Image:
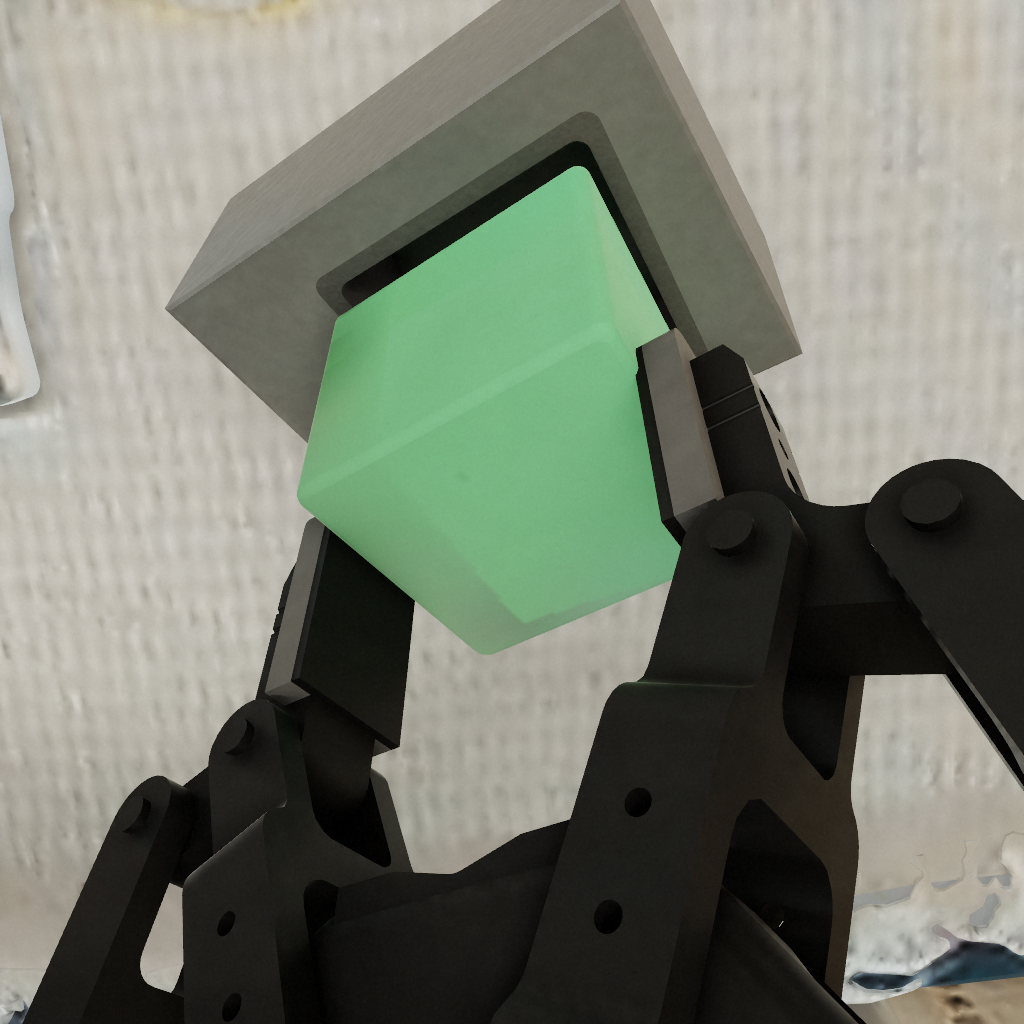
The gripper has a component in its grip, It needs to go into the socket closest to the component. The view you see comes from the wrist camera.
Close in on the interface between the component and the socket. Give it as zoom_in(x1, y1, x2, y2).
zoom_in(260, 40, 850, 630)
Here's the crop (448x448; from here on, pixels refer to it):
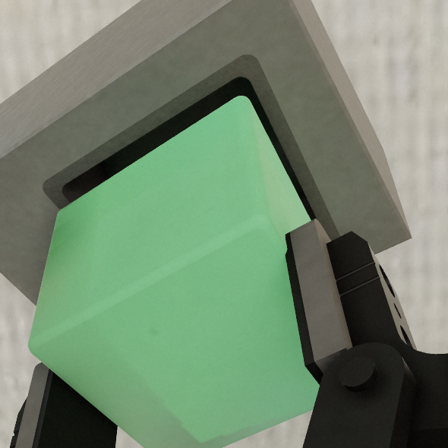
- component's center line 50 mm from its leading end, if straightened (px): (193, 368)
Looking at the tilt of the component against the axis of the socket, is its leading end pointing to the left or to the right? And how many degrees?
left, 3°
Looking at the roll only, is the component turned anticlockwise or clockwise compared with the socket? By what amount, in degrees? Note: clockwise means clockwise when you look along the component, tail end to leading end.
0°
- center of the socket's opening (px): (202, 213)
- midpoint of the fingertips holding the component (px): (190, 332)
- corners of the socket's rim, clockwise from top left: (57, 189), (242, 73), (339, 237), (170, 316)
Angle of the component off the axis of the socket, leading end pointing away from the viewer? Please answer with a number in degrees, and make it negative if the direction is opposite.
0
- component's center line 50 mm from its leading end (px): (205, 367)
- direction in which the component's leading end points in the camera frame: [-0.01, -0.71, 0.70]
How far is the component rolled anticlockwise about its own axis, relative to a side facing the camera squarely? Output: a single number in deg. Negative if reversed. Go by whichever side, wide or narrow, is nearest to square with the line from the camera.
32
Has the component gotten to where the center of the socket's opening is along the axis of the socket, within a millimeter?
no
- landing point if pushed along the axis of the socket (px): (202, 212)
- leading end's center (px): (201, 230)
